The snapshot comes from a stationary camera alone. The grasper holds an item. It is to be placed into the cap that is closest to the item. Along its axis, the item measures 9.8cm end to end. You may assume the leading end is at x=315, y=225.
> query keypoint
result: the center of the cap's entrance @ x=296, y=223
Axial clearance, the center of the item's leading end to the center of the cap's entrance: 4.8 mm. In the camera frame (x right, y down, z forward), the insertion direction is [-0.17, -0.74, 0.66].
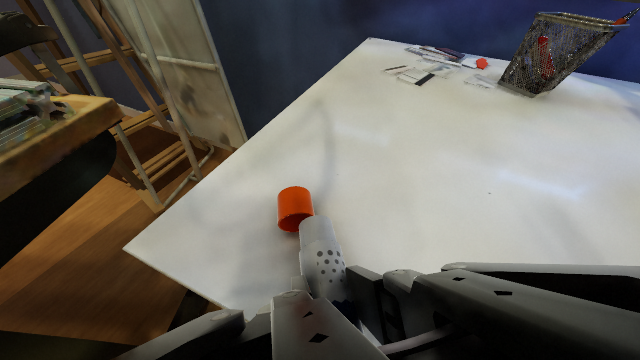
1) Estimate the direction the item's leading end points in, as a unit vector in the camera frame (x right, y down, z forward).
[-0.17, -0.66, 0.73]
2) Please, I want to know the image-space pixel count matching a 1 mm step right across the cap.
1.4
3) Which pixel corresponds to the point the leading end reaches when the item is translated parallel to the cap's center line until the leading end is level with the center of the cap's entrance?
x=314, y=219
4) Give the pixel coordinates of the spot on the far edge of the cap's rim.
x=298, y=231
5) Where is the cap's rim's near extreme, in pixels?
x=295, y=214
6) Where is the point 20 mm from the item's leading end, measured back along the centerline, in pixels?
x=320, y=252
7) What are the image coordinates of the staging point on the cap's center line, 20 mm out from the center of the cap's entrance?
x=299, y=250
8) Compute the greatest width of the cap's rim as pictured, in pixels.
35
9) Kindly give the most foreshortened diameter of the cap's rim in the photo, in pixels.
17
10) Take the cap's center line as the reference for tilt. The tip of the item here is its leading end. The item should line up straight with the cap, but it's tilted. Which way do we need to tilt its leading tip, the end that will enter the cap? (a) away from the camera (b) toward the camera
b
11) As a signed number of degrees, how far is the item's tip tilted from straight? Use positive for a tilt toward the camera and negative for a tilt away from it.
-6°
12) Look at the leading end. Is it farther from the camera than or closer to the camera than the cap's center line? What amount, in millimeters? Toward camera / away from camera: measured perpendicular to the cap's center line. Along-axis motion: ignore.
1 mm closer
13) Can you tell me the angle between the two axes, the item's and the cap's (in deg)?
6
